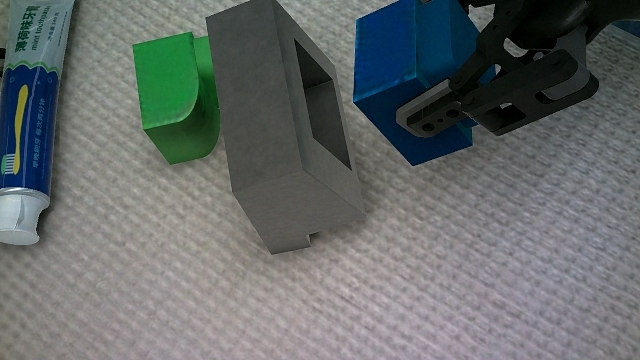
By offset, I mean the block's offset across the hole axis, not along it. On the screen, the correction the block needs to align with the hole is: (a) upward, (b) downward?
(a) upward
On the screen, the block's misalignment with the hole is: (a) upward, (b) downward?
(b) downward
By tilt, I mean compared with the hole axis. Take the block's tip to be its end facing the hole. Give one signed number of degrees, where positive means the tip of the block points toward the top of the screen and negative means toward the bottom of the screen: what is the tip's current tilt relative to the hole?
-3
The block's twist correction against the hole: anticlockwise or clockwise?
The twist correction is anticlockwise.
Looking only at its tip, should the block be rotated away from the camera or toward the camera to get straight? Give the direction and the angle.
Toward the camera, 12°
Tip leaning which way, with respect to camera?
Away from the camera.
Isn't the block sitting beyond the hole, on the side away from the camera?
No
